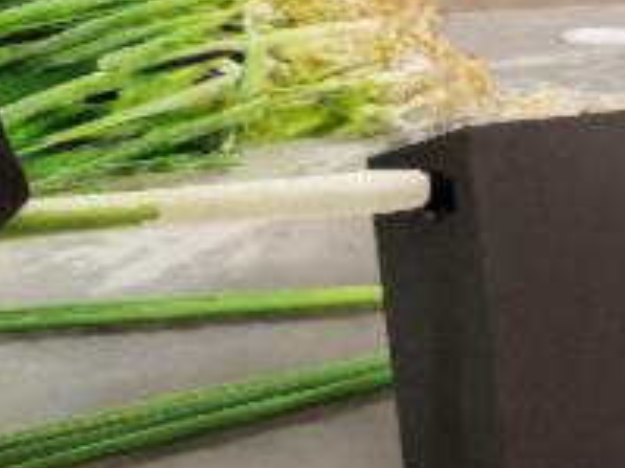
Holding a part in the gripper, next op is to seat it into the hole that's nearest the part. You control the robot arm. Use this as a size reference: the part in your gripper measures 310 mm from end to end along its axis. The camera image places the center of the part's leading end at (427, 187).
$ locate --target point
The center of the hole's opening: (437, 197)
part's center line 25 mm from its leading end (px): (285, 199)
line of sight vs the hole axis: 54 degrees
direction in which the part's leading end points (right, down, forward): [0.96, -0.12, 0.25]
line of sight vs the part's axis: 58 degrees
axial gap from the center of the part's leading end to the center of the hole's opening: 2.5 mm
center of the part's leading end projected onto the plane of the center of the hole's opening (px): (440, 186)
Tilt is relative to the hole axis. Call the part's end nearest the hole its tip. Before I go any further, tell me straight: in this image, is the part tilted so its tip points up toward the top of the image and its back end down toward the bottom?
No
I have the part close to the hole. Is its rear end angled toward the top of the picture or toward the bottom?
Top
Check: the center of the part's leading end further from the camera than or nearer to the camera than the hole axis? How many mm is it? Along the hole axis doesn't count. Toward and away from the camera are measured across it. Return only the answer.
0.9 mm nearer
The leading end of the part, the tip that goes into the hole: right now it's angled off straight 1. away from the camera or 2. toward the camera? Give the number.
2
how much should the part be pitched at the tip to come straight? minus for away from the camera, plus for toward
-3°
